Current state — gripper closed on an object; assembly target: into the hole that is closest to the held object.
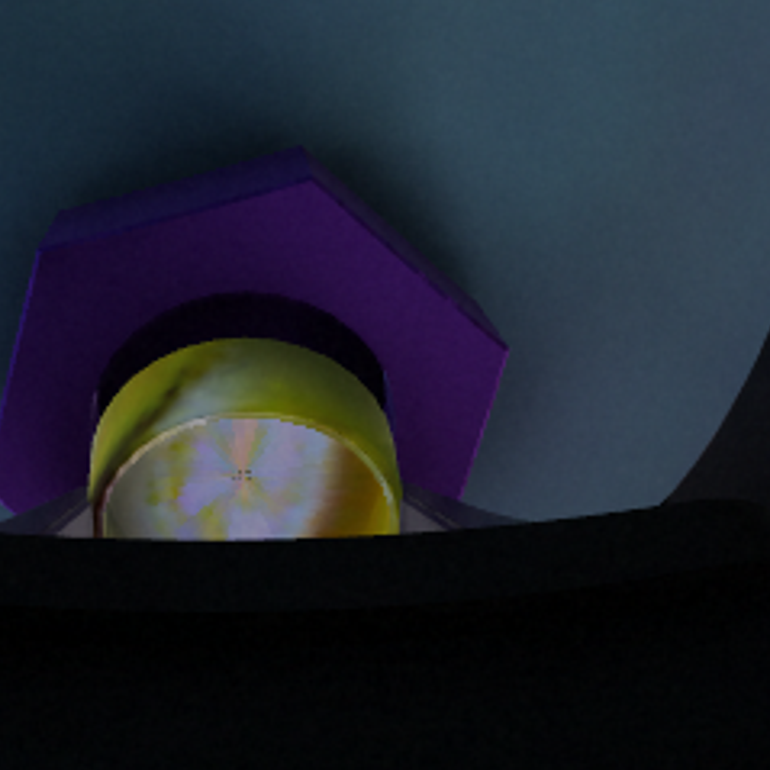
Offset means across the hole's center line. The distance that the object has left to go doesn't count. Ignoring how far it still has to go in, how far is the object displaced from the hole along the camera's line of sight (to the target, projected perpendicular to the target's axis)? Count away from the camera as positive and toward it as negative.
+3 mm

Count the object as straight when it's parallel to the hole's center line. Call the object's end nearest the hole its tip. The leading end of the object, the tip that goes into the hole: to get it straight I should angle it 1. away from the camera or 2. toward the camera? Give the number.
1

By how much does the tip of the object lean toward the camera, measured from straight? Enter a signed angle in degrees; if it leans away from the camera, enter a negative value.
4°

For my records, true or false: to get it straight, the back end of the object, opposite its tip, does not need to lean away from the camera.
True
